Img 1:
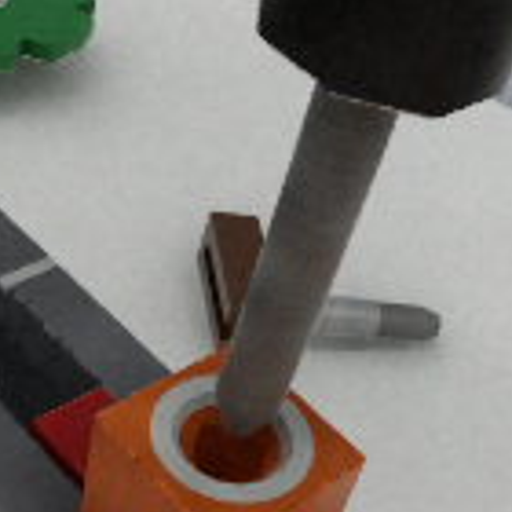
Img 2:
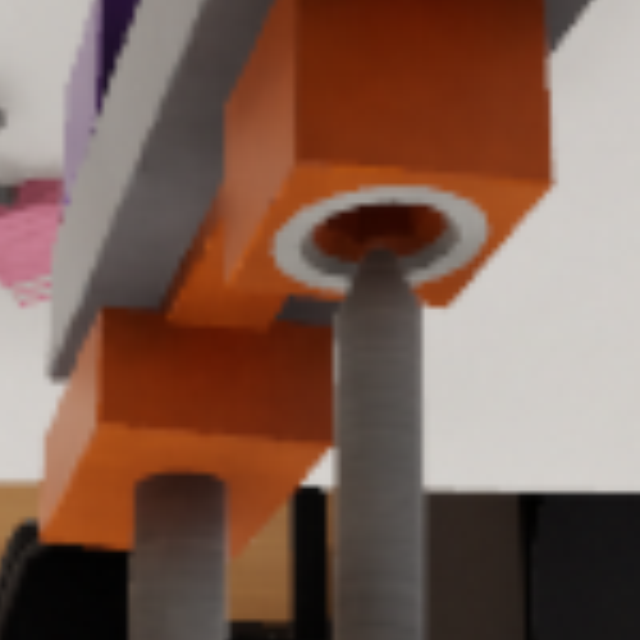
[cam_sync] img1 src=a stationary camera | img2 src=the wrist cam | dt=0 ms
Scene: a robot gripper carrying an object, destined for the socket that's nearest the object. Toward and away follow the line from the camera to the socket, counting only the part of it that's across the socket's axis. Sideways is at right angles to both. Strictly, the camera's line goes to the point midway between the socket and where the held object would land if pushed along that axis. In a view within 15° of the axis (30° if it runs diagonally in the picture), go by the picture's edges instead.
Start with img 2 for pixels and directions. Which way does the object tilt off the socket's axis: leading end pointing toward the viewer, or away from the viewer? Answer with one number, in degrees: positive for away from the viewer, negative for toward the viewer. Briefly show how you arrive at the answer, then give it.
Leading end at [379, 251]
20 mm back along its center line: [378, 507]
If it were straight, that would be at [384, 500]
The difference has a component of 6.9 px away from the viewer
At about 5.23 px/mm, that's 6.9 / 5.23 = 1.3 mm
Its back end leans asin(1.3 / 20) = 4° that way, so its leading end points toward the viewer
So: -4
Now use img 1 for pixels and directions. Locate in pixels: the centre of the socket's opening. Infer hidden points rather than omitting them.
[232, 435]
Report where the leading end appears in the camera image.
[235, 430]
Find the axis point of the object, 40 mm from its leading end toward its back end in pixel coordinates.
[374, 48]
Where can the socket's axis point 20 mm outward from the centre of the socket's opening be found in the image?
[279, 266]
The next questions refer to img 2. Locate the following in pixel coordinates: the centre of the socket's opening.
[377, 242]
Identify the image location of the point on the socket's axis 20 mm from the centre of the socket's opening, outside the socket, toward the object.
[382, 490]
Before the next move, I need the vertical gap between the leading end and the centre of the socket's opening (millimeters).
0.7 mm
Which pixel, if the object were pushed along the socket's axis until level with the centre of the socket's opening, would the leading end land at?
[379, 242]
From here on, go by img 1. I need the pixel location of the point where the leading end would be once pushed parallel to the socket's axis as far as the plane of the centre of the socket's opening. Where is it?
[233, 435]
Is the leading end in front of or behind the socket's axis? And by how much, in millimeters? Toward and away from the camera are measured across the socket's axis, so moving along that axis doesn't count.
Behind, 0.1 mm
